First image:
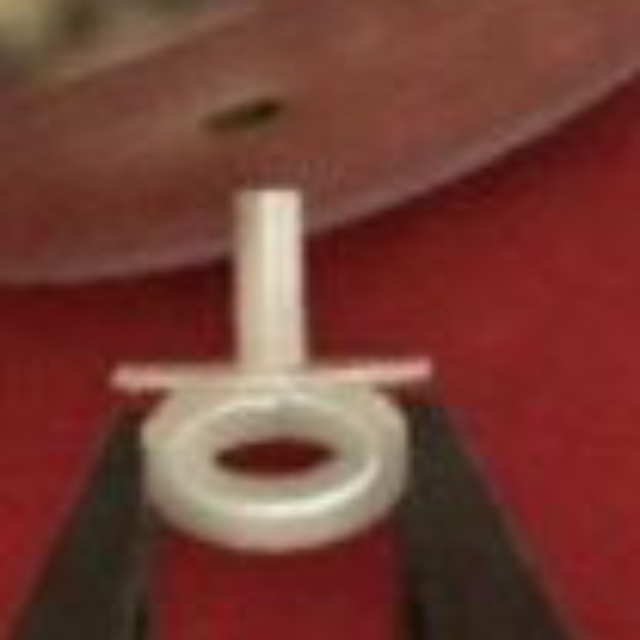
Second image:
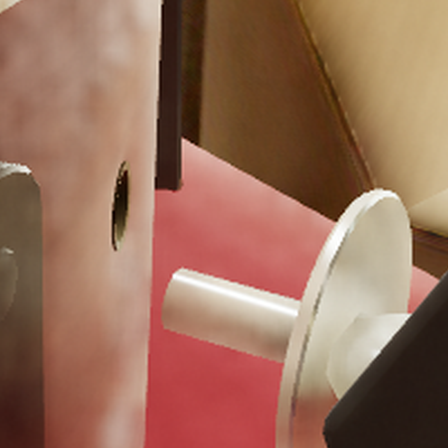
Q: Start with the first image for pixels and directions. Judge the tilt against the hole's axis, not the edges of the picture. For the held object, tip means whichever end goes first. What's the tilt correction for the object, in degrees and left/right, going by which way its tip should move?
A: 16° left
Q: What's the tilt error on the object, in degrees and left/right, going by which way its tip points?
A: 16° right
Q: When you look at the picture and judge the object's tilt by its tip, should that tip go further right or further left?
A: The tip should go further left.
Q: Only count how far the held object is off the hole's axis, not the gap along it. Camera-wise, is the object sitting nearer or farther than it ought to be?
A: farther
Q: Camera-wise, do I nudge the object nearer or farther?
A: nearer
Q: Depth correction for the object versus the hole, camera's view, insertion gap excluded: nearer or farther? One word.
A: nearer
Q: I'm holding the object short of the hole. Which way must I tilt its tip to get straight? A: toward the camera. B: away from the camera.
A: B
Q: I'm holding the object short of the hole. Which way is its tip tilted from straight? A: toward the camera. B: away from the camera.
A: A
